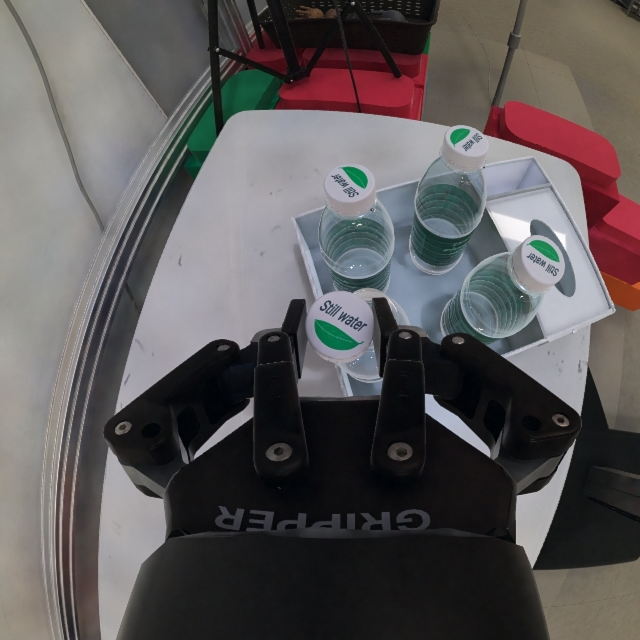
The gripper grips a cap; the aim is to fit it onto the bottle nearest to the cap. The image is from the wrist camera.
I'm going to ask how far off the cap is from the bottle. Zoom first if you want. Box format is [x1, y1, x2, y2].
[260, 250, 410, 400]
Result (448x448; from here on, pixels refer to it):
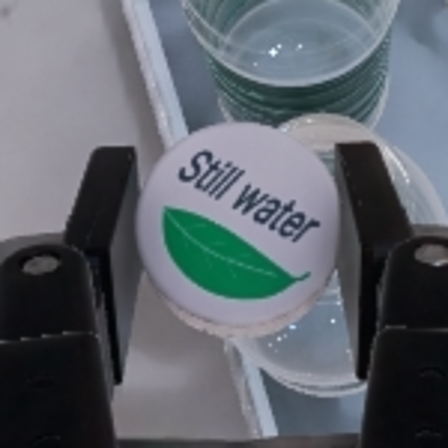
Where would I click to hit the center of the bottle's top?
(321, 181)
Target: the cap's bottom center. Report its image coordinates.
(240, 239)
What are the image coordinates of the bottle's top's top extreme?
(318, 111)
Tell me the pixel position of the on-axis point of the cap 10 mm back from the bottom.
(239, 227)
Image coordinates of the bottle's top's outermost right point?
(395, 178)
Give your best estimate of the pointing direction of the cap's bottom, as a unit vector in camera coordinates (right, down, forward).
[0.07, 0.21, 0.98]
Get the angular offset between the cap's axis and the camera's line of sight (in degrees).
10 degrees
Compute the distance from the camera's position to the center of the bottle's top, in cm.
16.6 cm
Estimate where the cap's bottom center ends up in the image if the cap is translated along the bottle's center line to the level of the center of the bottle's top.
(243, 246)
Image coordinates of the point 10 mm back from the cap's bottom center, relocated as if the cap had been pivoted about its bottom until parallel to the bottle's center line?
(233, 226)
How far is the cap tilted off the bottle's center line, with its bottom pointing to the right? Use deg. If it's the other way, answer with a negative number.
-5
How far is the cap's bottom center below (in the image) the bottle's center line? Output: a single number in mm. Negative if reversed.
10.9
